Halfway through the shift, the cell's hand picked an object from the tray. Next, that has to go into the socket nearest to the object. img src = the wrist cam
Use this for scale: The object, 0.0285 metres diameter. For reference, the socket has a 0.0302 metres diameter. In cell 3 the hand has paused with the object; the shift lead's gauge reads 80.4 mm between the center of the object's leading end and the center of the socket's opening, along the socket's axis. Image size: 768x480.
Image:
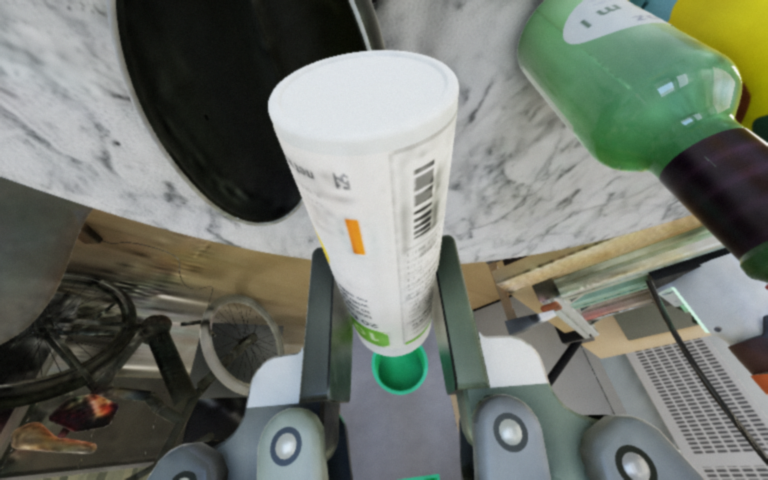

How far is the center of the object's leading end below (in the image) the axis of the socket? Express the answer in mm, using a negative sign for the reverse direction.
0.4
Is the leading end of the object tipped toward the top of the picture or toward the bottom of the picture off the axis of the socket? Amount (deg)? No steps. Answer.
Down, 4 degrees
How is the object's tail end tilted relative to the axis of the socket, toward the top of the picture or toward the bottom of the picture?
Up
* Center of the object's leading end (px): x=392, y=317
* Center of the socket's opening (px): x=399, y=362
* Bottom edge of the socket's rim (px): x=400, y=390
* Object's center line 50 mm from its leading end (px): x=381, y=228
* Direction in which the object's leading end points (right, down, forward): [0.08, 0.62, 0.78]
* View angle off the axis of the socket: 12 degrees
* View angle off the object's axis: 24 degrees
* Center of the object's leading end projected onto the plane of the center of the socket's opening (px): x=399, y=363
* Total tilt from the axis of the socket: 4 degrees
